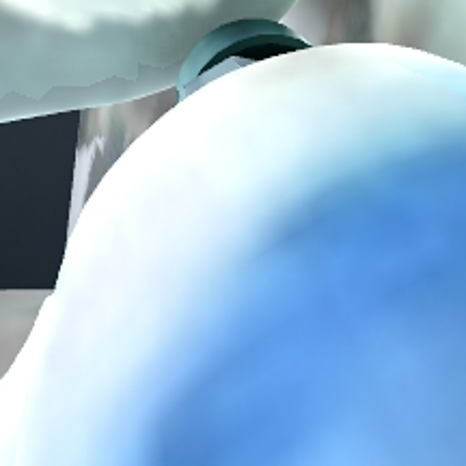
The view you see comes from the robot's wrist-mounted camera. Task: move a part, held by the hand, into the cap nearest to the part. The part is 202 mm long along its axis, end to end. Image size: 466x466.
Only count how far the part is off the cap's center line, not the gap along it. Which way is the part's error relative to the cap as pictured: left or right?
Left
